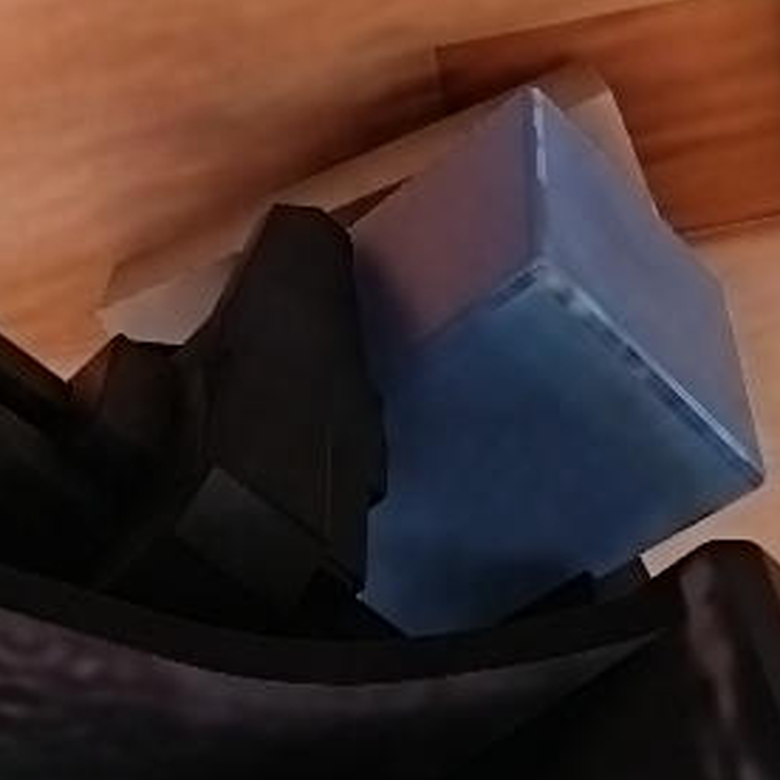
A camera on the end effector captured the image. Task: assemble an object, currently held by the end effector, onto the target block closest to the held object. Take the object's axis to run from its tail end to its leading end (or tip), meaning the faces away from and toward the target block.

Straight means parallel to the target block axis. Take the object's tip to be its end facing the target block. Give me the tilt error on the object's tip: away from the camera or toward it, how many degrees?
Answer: Toward the camera, 11°
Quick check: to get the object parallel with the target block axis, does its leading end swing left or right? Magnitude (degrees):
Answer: left, 7°
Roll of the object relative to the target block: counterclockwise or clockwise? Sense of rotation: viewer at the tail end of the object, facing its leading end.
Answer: counterclockwise
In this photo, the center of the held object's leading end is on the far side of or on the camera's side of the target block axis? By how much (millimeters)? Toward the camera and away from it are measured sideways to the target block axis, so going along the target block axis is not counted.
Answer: camera's side, 0.4 mm
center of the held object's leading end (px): (398, 355)
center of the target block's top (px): (398, 317)
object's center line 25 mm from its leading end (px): (380, 528)
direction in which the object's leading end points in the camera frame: [0.09, -0.61, 0.79]
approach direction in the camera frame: [-0.02, -0.44, 0.90]
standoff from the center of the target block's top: 10.4 mm
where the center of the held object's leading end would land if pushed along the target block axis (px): (393, 314)
